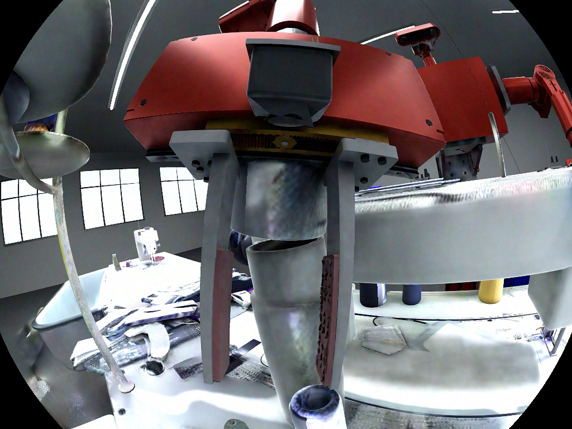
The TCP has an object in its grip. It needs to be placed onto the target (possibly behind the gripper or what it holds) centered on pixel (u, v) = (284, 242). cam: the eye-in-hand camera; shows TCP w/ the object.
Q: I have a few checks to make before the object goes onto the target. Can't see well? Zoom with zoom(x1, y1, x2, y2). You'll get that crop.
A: zoom(190, 120, 350, 280)
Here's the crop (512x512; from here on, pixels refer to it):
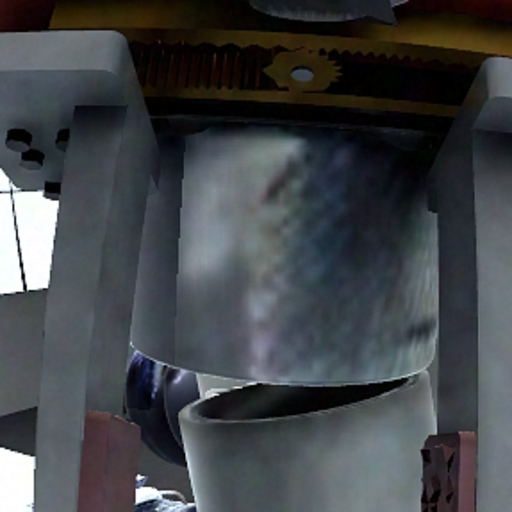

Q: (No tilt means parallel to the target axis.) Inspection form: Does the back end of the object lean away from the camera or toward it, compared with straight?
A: The back end leans 6.8° toward the camera.

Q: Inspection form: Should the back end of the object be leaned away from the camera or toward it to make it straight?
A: The back end should be leaned 6.8° away from the camera.

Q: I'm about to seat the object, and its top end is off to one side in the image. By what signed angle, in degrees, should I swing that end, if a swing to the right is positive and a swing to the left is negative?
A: -12.9°

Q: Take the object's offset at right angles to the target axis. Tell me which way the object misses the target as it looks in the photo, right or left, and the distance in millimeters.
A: Left, 2.8 millimeters

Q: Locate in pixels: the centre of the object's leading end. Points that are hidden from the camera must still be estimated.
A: x=281, y=344

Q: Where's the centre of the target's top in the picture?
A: x=302, y=391

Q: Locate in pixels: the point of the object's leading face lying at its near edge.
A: x=281, y=385

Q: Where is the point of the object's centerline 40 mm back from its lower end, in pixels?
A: x=293, y=150

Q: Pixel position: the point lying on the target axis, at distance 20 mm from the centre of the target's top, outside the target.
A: x=287, y=298

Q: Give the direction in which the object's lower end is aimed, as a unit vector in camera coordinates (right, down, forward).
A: [-0.07, 0.99, 0.15]

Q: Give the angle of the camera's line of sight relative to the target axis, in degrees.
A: 80.1°

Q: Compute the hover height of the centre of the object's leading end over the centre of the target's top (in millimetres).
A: 10.8 mm

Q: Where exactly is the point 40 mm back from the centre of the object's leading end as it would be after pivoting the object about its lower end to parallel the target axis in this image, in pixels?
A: x=250, y=155

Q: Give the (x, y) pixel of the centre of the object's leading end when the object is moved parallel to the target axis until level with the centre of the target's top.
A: x=289, y=394
